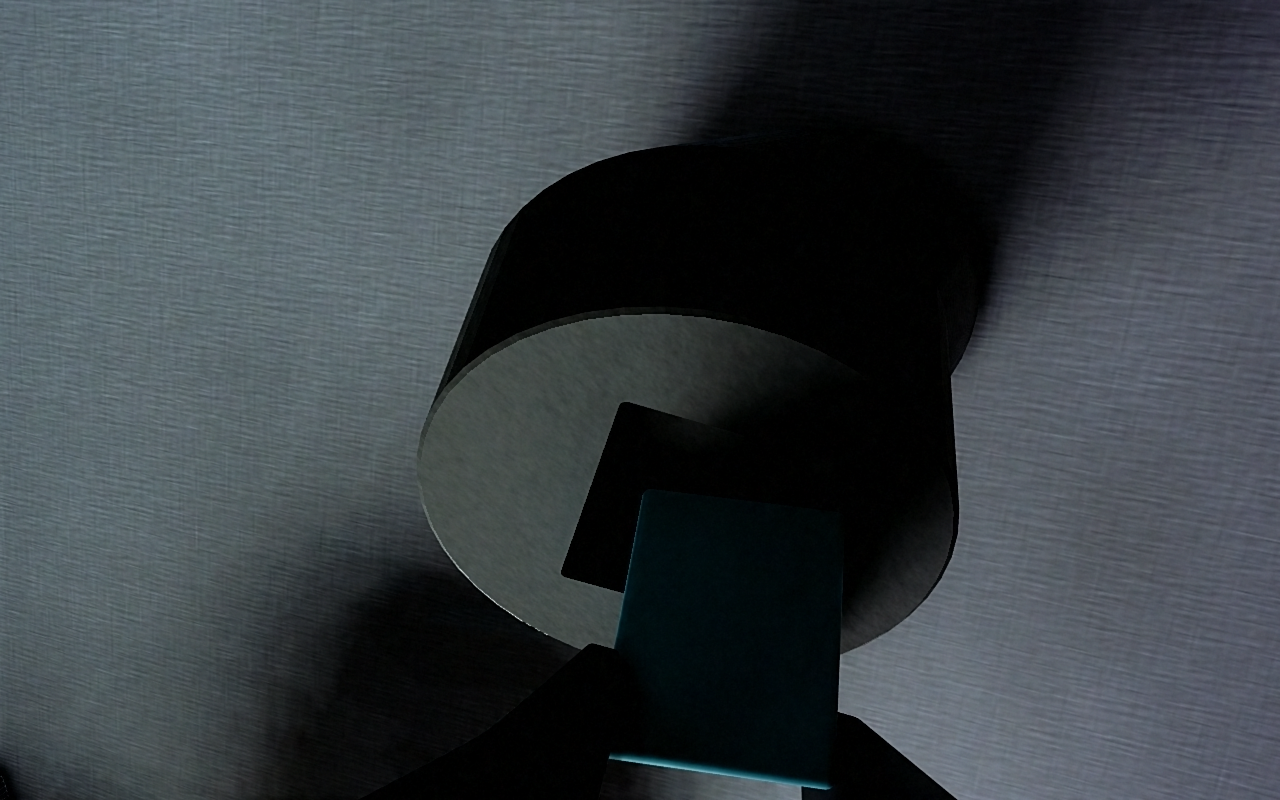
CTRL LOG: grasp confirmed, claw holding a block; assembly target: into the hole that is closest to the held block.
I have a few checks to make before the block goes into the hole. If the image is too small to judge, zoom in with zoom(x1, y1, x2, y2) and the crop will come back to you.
zoom(450, 120, 1130, 800)
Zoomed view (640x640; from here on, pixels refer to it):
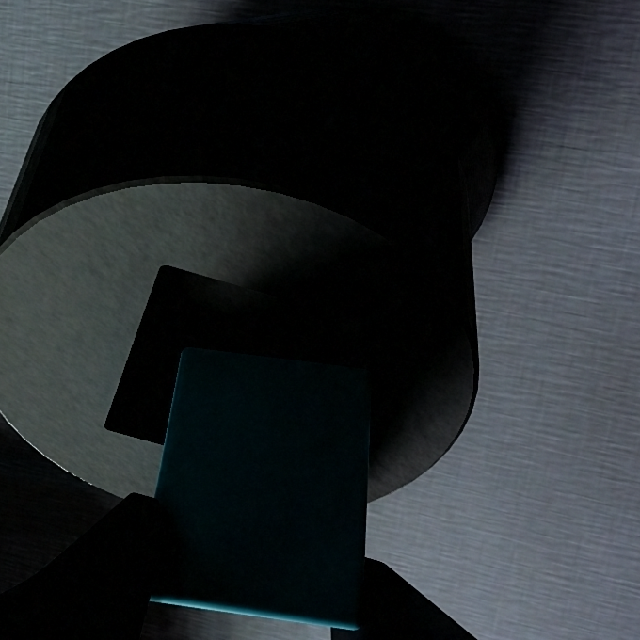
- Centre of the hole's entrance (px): (216, 377)
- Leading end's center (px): (267, 432)
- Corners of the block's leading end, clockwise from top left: (182, 343), (373, 366), (341, 509), (179, 487)
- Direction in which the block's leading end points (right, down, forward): [0.15, -0.73, 0.67]
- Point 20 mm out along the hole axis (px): (201, 478)
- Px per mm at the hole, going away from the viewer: 4.1
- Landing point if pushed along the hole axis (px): (269, 411)
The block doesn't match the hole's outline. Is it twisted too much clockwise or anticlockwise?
anticlockwise
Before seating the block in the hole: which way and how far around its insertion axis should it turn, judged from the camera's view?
clockwise 13°
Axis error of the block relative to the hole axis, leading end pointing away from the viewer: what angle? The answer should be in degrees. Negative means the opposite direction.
-4
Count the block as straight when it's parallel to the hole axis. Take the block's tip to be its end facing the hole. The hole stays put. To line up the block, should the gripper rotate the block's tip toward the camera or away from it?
Rotate the tip 4° away from the camera.
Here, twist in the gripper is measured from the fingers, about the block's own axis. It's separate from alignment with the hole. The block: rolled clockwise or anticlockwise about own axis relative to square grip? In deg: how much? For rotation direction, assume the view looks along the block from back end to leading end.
14 degrees anticlockwise
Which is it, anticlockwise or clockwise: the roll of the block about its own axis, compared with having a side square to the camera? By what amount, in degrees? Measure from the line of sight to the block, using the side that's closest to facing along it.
0 degrees
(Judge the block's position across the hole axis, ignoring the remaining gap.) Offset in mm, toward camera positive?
-7 mm
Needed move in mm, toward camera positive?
7 mm
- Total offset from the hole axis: 11 mm
